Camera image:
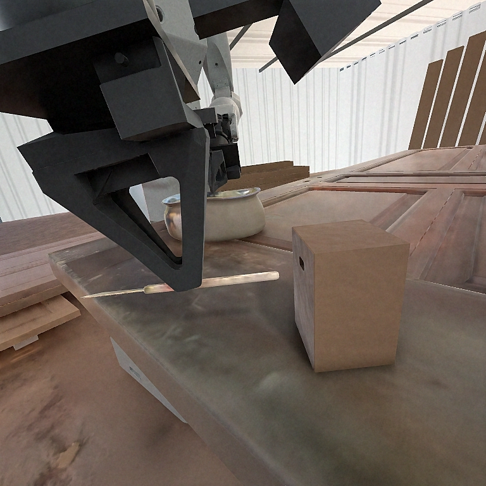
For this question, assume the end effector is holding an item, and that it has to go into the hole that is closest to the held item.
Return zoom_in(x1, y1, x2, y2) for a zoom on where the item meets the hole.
zoom_in(210, 230, 310, 330)
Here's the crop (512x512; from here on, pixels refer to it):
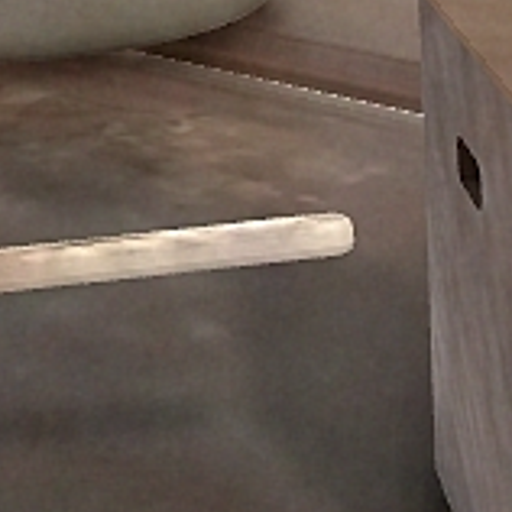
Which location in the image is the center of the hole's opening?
(469, 172)
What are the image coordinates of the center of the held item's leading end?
(351, 231)
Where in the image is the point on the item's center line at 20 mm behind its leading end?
(170, 251)
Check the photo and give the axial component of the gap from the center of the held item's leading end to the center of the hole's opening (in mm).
13
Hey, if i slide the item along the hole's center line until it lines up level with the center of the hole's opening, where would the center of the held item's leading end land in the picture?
(470, 218)
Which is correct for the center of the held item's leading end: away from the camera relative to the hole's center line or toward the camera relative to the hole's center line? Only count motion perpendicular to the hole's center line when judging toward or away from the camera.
away
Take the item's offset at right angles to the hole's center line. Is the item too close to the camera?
No.
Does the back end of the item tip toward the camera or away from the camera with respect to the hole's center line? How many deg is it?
0.0°
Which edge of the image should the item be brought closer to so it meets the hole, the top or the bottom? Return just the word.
top
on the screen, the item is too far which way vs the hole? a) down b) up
a
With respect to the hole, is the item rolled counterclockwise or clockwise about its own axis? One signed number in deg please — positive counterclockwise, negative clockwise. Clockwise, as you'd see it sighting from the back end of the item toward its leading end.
+20.9
